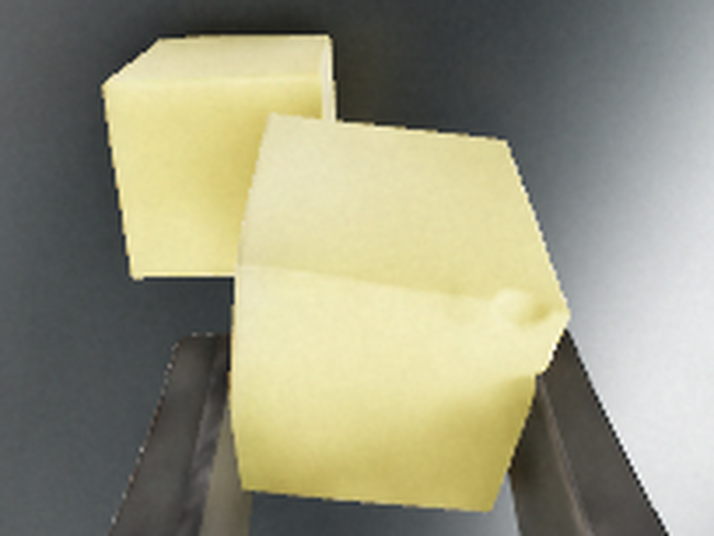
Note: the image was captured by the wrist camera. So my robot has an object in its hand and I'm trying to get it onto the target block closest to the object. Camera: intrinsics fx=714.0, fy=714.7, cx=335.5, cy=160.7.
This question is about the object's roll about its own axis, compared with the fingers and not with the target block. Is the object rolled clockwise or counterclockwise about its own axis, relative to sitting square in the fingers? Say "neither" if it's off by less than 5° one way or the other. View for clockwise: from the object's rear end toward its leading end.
clockwise

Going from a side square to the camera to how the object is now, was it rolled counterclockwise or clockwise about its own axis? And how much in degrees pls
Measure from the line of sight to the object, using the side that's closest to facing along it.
clockwise, 10°

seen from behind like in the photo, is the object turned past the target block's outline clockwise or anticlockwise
clockwise

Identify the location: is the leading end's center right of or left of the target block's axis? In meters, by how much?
right, 0.0244 m

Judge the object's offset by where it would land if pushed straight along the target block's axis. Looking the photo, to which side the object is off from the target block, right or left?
Right

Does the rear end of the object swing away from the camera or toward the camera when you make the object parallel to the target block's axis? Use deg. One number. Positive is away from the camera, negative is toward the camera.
-12

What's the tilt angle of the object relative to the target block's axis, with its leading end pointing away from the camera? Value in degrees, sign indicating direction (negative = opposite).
-12

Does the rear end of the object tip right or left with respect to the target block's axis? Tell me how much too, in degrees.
right, 4°

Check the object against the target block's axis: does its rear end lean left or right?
right
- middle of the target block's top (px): (220, 183)
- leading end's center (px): (372, 224)
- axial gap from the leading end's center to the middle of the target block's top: 0.0073 m
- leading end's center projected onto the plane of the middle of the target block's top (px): (371, 206)
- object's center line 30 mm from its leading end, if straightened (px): (373, 334)
